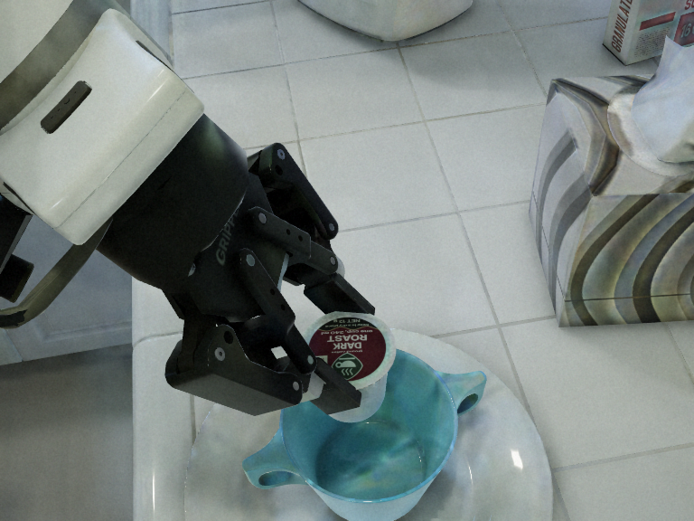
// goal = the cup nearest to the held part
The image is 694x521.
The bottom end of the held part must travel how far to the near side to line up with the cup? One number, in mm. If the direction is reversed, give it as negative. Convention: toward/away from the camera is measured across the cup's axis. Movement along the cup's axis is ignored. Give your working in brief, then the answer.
Lower end at [351, 396], cup at [368, 418]
Gap along the axis ≈ 0.8 mm
Pushed straight in, it lands at [351, 396]
Its miss has a component of 22.6 px to the far side
Scale that way ≈ 1.57 px/mm
Offset = 22.6 / 1.57 = 14.4 mm
Answer: 14.4
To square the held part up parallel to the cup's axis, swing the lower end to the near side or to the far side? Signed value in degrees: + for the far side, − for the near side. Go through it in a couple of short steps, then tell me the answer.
Lower end at [351, 396]
30 mm back along its center line: [348, 365]
If it were straight, that would be at [349, 366]
The difference has a component of 0.6 px to the far side
At about 1.58 px/mm, that's 0.6 / 1.58 = 0.4 mm
Its top leans asin(0.4 / 30) = 1° that way, so its lower end points to the near side
Answer: 1
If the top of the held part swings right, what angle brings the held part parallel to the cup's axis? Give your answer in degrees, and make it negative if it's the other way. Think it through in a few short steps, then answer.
Lower end at [351, 396]
30 mm back along its center line: [348, 365]
If it were straight, that would be at [349, 366]
The difference has a component of 0.5 px left
At about 1.88 px/mm, that's 0.5 / 1.88 = 0.3 mm
Its top leans asin(0.3 / 30) = 1° that way, so its lower end points right
Answer: 1
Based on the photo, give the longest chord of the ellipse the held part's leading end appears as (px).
63
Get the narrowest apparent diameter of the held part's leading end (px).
54
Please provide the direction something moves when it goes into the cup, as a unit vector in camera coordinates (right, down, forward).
[0.05, 0.65, 0.76]
